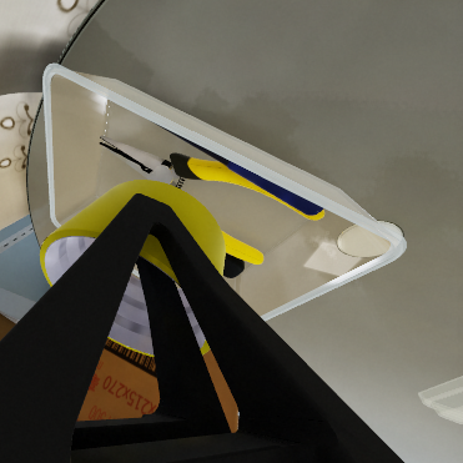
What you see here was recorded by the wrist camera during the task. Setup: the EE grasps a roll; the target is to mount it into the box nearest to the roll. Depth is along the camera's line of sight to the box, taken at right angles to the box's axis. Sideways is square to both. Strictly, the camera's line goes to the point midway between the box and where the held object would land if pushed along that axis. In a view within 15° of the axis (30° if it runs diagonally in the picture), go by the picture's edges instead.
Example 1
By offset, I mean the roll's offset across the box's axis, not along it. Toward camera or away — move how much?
11 mm toward the camera.
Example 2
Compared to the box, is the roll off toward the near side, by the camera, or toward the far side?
Toward the far side, 11 mm.
